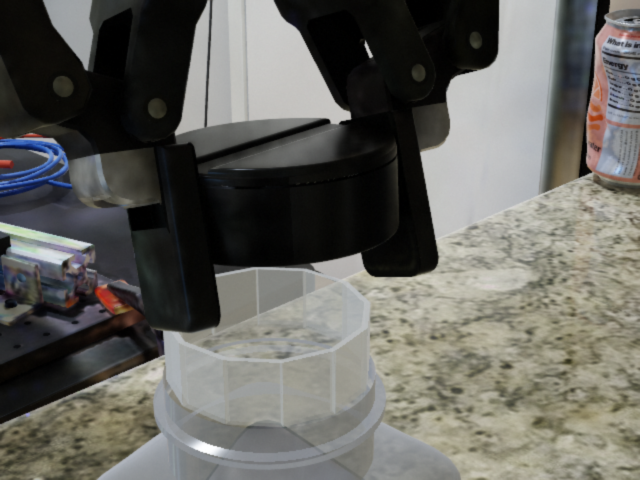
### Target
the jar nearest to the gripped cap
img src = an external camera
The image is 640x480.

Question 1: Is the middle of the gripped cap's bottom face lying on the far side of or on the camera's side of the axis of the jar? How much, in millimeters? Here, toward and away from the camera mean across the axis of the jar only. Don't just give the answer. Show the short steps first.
Lower end at [280, 230], jar at [267, 310]
Gap along the axis ≈ 17.5 mm
Pushed straight on, it lands at [281, 299]
Its miss has a component of 10.4 px away from the camera
Scale that way ≈ 2.01 px/mm
Offset = 10.4 / 2.01 = 5.2 mm
=> far side, 5.2 mm
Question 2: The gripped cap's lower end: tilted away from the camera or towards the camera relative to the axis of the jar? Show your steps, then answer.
If it were straight, the gripped cap would be seen about 67° from end-on
It's seen about 73° from end-on
Its tail end leans 73 - 67 = 6° away from the camera, so its lower end points towards the camera
=> towards
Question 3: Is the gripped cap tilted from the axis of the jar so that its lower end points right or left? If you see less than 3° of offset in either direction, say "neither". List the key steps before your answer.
Lower end at [280, 230]
20 mm back along its center line: [274, 142]
If it were straight, that would be at [278, 144]
The difference has a component of 3.9 px left
At about 4.61 px/mm, that's 3.9 / 4.61 = 0.8 mm
Its tail end leans asin(0.8 / 20) = 2° that way, so its lower end points right
=> neither
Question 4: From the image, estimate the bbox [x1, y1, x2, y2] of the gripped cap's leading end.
[161, 198, 398, 268]
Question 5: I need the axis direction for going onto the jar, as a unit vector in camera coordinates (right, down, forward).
[0.00, 0.92, 0.40]
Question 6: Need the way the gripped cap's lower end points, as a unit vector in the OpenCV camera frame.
[0.05, 0.95, 0.30]
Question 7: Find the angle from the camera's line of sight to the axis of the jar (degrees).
63°
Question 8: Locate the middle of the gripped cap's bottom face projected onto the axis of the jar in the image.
[265, 239]
